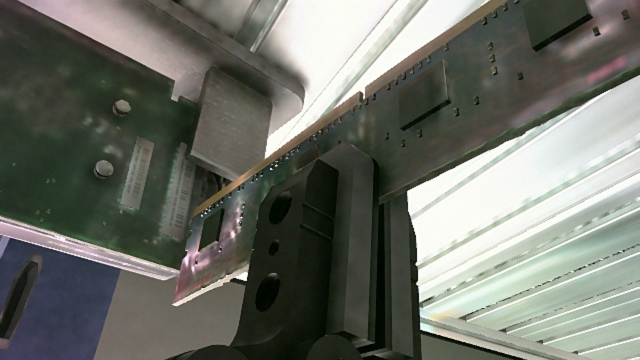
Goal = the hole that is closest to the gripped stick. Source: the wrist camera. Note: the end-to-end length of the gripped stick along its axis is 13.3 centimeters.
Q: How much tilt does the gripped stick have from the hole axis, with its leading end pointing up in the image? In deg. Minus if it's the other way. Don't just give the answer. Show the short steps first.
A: Leading end at (185, 254)
50 mm back along its center line: (294, 188)
If it were straight, that would be at (292, 190)
The difference has a component of 3.2 px up in the image
At about 3.81 px/mm, that's 3.2 / 3.81 = 0.8 mm
Its rear end leans asin(0.8 / 50) = 1° that way, so its leading end points down in the image
Answer: -1
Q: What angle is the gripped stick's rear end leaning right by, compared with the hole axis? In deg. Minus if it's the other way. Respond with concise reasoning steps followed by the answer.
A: Leading end at (185, 254)
50 mm back along its center line: (294, 188)
If it were straight, that would be at (292, 190)
The difference has a component of 2.3 px right
At about 3.71 px/mm, that's 2.3 / 3.71 = 0.6 mm
Its rear end leans asin(0.6 / 50) = 1° that way, so its leading end points left
Answer: 1
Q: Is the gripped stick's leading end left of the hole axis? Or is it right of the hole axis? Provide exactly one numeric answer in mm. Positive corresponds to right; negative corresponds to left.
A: 16.4
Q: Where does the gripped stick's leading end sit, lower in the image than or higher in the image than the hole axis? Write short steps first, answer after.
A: Leading end at (185, 254), hole at (18, 298)
Gap along the axis ≈ 123.3 mm
Pushed straight in, it lands at (48, 337)
Its miss has a component of 33.7 px down in the image
Scale that way ≈ 2.35 px/mm
Offset = 33.7 / 2.35 = 14.3 mm
Answer: Lower
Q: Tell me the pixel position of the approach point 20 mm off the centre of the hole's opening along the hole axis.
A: (31, 286)
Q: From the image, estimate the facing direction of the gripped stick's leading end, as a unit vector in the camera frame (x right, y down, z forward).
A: [-0.66, 0.40, 0.64]
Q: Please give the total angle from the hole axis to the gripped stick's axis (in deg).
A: 1°
